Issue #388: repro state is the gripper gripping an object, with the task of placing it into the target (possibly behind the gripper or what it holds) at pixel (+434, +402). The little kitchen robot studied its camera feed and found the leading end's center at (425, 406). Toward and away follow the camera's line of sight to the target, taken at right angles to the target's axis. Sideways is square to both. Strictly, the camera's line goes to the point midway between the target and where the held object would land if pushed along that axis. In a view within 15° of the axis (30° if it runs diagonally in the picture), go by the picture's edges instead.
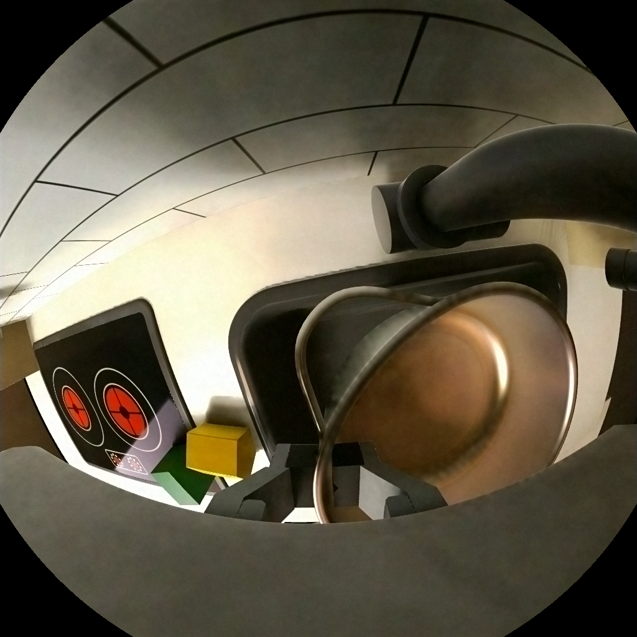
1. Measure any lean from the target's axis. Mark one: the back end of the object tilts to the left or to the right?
right
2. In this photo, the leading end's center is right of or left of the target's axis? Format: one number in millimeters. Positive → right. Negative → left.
-6
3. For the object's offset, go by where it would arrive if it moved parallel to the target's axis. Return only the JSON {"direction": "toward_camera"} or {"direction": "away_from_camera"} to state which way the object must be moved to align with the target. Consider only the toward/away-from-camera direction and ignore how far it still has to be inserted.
{"direction": "away_from_camera"}
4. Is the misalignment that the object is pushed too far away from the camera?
No
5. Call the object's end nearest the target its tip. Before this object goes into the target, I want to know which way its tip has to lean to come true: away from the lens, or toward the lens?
Toward the lens
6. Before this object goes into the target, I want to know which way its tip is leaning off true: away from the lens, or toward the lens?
Away from the lens
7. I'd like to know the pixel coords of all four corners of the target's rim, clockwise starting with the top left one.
(228, 314), (561, 254), (541, 439), (295, 498)
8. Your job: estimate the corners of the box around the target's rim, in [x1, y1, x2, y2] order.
[228, 254, 561, 498]
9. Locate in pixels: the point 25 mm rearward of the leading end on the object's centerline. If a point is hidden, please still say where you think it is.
(449, 427)
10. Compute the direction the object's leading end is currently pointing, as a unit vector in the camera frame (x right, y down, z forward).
[-0.06, -0.07, 1.00]
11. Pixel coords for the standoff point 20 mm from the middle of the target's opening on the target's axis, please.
(445, 419)
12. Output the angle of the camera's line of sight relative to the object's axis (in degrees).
37
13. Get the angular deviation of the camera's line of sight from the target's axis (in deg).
38
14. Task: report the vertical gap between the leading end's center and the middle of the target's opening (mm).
26
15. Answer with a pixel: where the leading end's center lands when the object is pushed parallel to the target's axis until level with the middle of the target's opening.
(412, 383)
